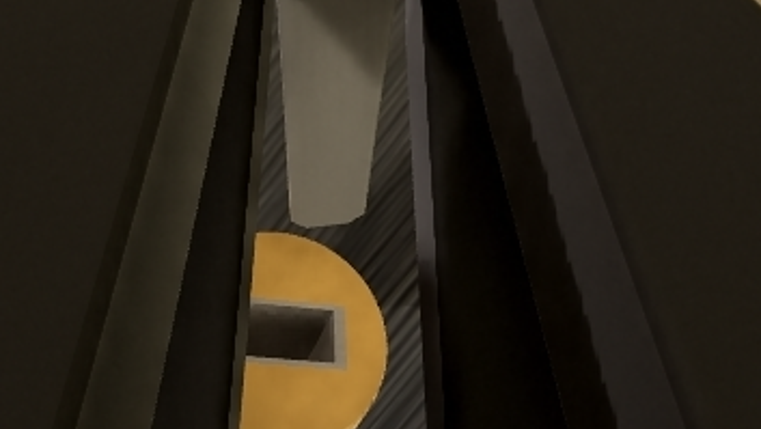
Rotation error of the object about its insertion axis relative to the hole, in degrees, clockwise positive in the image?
-7
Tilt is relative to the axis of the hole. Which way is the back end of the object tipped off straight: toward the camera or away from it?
The back end is tipped toward the camera.
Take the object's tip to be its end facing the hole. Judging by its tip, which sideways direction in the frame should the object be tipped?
Left
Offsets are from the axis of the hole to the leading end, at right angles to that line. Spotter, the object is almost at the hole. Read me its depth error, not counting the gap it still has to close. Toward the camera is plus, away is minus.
-1.7 mm
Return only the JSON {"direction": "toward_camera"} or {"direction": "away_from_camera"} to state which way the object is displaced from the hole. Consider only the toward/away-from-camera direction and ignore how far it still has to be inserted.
{"direction": "away_from_camera"}
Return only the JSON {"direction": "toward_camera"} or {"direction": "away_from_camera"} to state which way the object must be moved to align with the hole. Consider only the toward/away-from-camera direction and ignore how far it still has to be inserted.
{"direction": "toward_camera"}
